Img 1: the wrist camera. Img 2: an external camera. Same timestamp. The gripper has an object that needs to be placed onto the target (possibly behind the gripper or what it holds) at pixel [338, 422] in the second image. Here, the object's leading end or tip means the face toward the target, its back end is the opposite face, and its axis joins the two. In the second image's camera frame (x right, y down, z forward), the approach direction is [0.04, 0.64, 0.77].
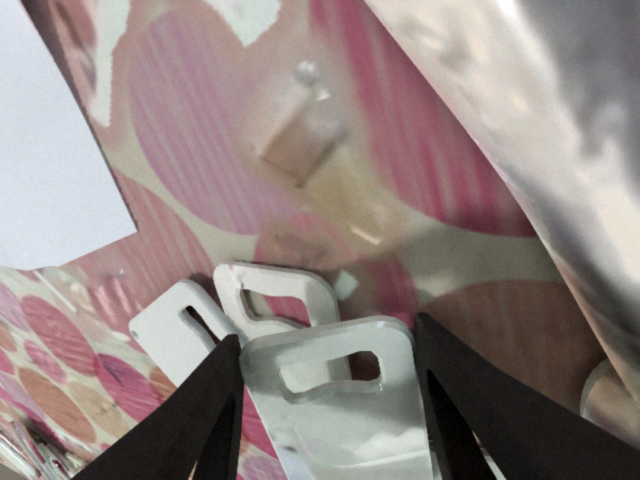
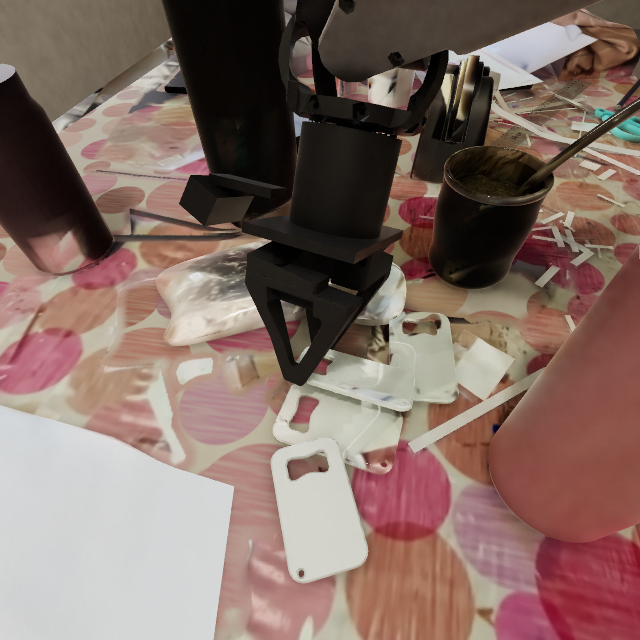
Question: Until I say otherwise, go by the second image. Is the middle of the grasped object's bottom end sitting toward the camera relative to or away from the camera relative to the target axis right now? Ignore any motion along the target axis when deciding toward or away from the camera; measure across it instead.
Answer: Away
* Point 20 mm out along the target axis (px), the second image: [337, 409]
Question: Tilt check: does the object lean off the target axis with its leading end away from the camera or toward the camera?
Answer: Toward
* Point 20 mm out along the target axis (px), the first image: [257, 406]
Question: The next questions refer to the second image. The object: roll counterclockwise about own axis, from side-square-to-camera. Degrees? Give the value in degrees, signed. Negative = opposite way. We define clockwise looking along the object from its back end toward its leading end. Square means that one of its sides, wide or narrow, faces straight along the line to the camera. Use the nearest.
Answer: -4
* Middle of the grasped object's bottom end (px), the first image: [345, 420]
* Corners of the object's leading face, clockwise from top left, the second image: [307, 347], [414, 377], [410, 416], [286, 378]
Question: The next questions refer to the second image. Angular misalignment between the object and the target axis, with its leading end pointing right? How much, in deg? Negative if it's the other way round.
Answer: -9
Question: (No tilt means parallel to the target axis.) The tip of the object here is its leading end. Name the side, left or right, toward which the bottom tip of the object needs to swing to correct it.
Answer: right
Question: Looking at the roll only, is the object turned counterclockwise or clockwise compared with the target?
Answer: Counterclockwise
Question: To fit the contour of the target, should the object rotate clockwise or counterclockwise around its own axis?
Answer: Clockwise
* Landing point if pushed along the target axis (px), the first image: [361, 388]
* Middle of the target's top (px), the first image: [287, 364]
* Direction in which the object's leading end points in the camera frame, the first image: [-0.02, -0.51, 0.86]
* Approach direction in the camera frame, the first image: [0.44, -0.49, 0.75]
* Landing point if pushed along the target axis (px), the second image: [353, 387]
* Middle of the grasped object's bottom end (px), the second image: [353, 378]
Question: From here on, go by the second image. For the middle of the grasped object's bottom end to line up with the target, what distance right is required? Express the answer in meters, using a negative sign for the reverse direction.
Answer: -0.0101
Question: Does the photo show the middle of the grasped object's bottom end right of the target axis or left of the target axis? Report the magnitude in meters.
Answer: 0.0101 m right
